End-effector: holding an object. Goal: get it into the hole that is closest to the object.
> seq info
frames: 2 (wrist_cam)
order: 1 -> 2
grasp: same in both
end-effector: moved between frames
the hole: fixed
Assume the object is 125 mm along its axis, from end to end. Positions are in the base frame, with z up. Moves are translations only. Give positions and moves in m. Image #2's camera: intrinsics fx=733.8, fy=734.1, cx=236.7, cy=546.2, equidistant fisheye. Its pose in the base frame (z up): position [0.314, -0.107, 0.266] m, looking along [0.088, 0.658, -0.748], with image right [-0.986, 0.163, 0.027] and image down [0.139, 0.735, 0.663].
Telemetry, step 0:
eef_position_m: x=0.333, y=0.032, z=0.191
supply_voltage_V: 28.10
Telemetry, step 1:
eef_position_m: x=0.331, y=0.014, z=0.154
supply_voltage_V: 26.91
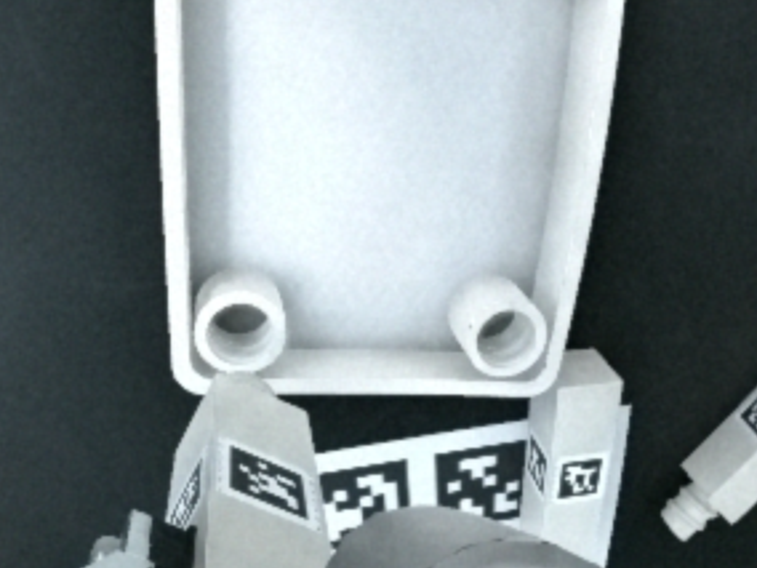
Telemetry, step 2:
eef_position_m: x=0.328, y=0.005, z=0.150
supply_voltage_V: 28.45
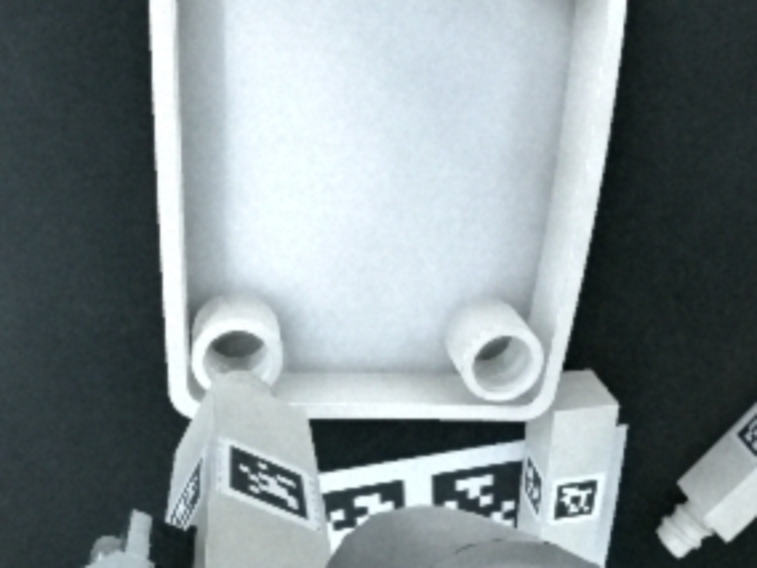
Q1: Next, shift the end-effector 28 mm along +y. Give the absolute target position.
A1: x=0.328, y=0.033, z=0.150
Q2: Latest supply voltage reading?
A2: 28.45 V
